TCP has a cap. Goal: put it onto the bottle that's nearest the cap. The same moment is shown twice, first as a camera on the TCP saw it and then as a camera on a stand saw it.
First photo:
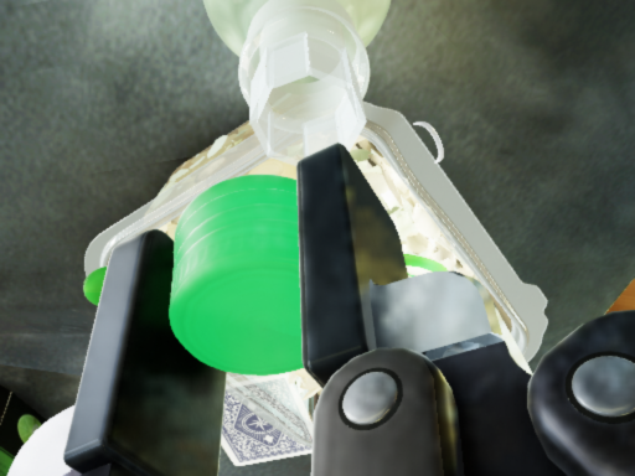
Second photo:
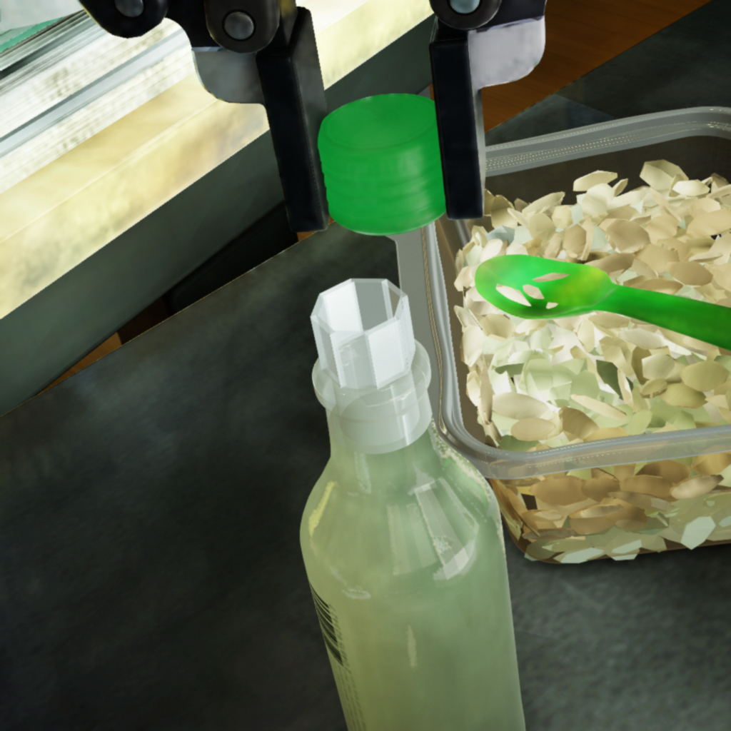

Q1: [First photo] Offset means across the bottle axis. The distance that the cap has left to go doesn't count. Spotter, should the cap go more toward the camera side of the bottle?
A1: Yes
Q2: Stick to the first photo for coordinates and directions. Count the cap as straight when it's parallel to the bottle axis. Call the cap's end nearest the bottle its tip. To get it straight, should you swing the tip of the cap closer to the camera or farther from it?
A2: farther
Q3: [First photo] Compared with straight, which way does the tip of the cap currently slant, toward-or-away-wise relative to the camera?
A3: Toward the camera
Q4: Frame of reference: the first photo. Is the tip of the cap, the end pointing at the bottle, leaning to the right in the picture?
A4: No
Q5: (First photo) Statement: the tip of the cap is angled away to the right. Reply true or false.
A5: false
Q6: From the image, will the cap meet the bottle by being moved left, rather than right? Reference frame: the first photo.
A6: No
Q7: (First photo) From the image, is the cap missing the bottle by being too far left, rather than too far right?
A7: Yes
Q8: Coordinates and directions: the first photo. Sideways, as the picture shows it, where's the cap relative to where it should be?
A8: Too far left
